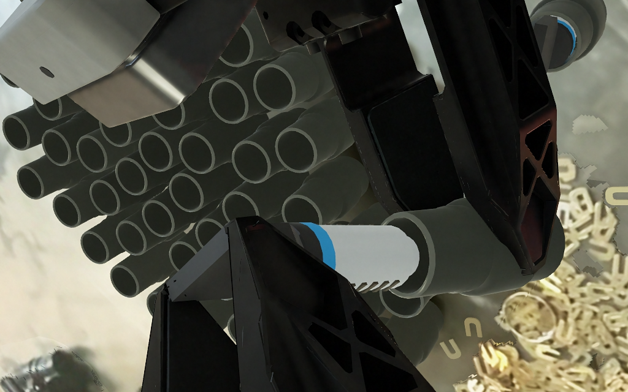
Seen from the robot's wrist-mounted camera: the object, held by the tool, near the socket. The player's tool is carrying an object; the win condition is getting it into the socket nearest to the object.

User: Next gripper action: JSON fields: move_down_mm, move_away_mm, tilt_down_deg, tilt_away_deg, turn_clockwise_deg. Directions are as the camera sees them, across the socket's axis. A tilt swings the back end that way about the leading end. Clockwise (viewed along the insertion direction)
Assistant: {"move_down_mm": -0.2, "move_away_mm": 2.6, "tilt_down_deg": 3, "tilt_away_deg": 9, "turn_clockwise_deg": 0}

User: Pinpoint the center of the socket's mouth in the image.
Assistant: (401, 255)

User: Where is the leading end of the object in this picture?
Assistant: (402, 256)

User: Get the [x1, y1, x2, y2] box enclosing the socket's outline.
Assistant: [376, 217, 428, 293]

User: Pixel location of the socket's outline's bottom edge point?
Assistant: (406, 294)

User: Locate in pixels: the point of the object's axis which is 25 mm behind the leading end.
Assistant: (327, 259)

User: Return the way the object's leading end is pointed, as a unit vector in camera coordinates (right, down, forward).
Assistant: [0.72, 0.03, 0.69]

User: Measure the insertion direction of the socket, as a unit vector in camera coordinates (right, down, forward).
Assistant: [0.81, -0.05, 0.58]

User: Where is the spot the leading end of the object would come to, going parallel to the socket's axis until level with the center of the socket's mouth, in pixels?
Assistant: (408, 255)

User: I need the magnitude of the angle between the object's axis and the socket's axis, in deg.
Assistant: 9
